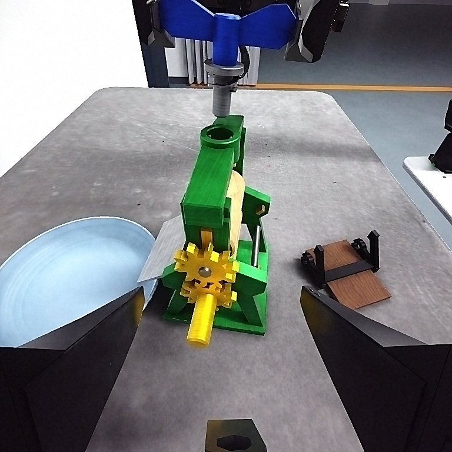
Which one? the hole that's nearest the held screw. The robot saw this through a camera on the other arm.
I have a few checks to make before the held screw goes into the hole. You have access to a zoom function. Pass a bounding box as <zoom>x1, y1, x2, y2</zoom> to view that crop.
<zoom>140, 40, 280, 180</zoom>
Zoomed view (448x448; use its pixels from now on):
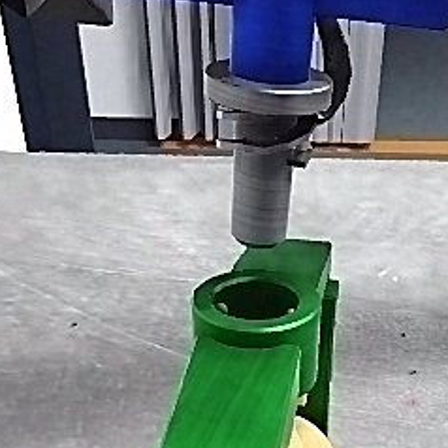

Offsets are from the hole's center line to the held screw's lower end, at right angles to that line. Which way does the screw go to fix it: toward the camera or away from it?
Away from the camera, 3 mm.

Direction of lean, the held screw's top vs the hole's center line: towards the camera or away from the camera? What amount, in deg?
away, 1°

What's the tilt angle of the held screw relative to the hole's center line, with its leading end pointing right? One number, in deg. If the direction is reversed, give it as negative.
-4

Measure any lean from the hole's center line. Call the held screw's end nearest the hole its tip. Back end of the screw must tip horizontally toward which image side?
Left

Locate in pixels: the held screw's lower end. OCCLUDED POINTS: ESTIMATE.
(258, 240)

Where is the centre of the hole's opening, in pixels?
(256, 297)

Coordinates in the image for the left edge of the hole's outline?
(212, 297)

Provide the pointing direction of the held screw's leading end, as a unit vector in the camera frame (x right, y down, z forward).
[-0.09, 0.70, 0.71]

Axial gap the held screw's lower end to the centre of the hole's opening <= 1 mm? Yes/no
no

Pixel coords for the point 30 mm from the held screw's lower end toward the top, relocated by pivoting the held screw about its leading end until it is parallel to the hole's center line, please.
(257, 76)

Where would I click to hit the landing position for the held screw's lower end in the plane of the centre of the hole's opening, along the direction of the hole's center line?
(258, 304)

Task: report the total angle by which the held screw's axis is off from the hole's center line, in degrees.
4°
